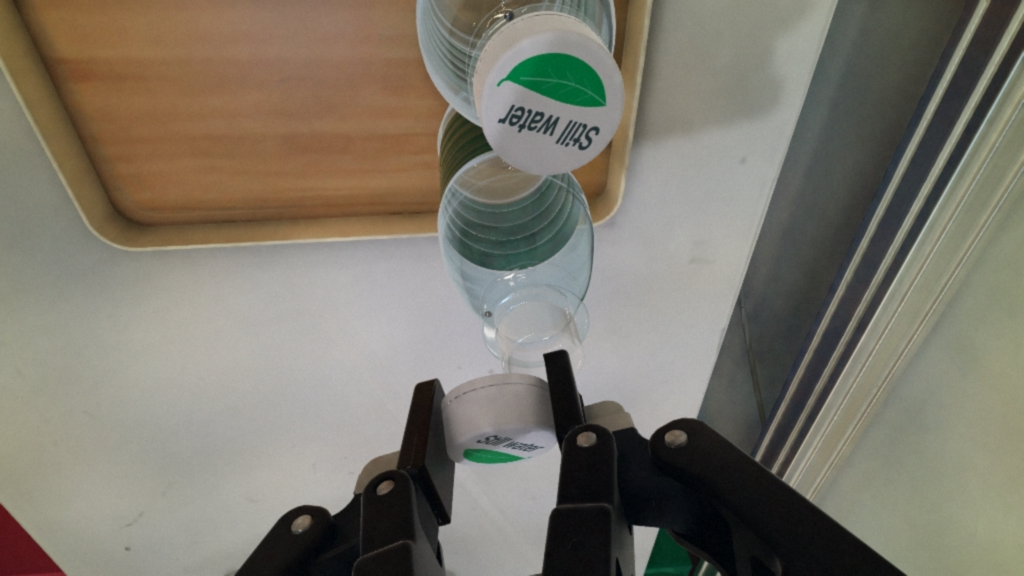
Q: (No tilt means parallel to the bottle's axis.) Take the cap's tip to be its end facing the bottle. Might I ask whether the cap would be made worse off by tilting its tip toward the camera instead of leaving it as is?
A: Yes
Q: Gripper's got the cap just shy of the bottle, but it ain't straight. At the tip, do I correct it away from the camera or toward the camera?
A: Away
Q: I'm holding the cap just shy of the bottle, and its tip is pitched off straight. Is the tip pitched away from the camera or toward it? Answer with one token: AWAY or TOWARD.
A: TOWARD
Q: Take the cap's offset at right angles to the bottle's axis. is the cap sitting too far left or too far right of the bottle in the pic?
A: too far left
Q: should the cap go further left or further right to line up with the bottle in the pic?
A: further right
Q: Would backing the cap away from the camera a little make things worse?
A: Yes
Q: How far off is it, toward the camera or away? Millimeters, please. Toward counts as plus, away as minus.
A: -4.7 mm
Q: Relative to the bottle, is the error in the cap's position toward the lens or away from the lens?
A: Away from the lens
